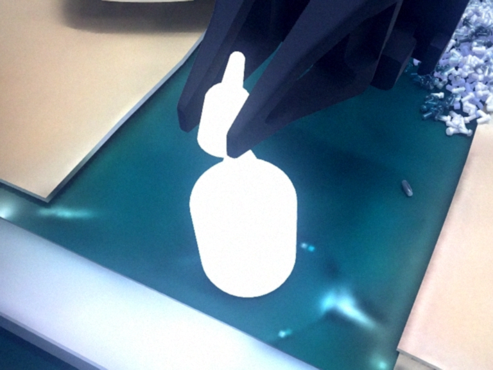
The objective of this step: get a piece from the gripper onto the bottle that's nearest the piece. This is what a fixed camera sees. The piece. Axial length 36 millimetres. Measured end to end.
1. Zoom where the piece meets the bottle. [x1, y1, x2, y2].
[100, 20, 340, 260]
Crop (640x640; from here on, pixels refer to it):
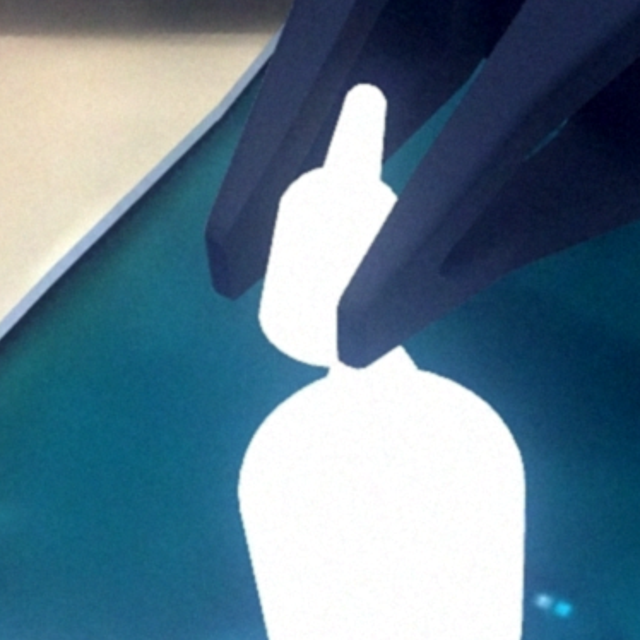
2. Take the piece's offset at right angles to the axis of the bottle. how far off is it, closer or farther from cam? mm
closer, 5.8 mm
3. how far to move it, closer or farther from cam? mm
farther, 5.8 mm
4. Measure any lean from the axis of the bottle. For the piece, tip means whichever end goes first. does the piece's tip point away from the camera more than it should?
no
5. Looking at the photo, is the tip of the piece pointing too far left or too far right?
It's pointing too far left.
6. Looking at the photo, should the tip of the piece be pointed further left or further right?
It should be pointed further right.
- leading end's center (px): (322, 321)
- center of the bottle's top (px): (372, 372)
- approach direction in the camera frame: [0.04, 0.61, 0.79]
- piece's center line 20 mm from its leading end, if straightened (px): (309, 212)
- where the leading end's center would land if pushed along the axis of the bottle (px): (332, 407)
